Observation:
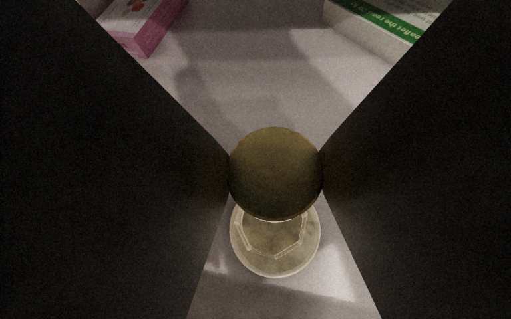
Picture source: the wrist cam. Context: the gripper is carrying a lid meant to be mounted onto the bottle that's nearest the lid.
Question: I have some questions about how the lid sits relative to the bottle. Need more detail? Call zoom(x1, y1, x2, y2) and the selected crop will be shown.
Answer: zoom(140, 70, 370, 300)
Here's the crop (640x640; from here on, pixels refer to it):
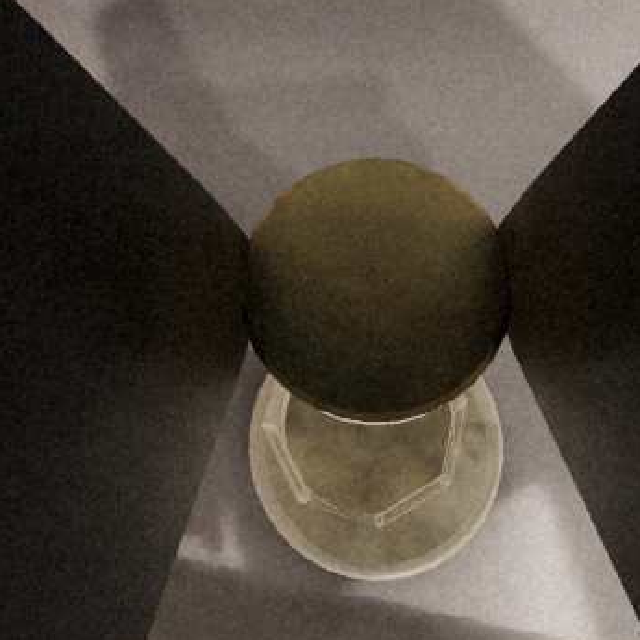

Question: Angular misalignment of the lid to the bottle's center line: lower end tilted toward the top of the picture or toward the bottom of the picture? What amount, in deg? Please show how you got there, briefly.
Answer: Lower end at [373, 296]
10 mm back along its center line: [373, 278]
If it were straight, that would be at [369, 270]
The difference has a component of 8.2 px toward the bottom of the picture
At about 6.86 px/mm, that's 8.2 / 6.86 = 1.2 mm
Its top leans asin(1.2 / 10) = 7° that way, so its lower end points toward the top of the picture
Answer: 7 degrees up

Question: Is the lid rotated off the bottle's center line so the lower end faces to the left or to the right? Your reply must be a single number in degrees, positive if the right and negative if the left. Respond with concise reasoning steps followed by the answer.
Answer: Lower end at [373, 296]
10 mm back along its center line: [373, 278]
If it were straight, that would be at [369, 270]
The difference has a component of 3.7 px to the right
At about 7.47 px/mm, that's 3.7 / 7.47 = 0.5 mm
Its top leans asin(0.5 / 10) = 3° that way, so its lower end points to the left
Answer: -3

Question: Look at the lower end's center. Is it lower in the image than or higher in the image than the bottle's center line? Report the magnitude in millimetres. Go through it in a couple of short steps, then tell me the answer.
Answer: Lower end at [373, 296], bottle at [363, 412]
Gap along the axis ≈ 8.4 mm
Pushed straight on, it lands at [376, 314]
Its miss has a component of 97.1 px toward the top of the picture
Scale that way ≈ 6.26 px/mm
Offset = 97.1 / 6.26 = 15.5 mm
Answer: 15.5 mm higher

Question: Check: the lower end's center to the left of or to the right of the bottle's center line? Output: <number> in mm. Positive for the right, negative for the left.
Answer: 2.5

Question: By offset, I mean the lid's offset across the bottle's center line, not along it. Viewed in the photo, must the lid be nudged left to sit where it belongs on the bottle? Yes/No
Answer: Yes
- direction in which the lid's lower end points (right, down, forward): [0.08, 0.32, 0.94]
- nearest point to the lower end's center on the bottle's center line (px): [359, 401]
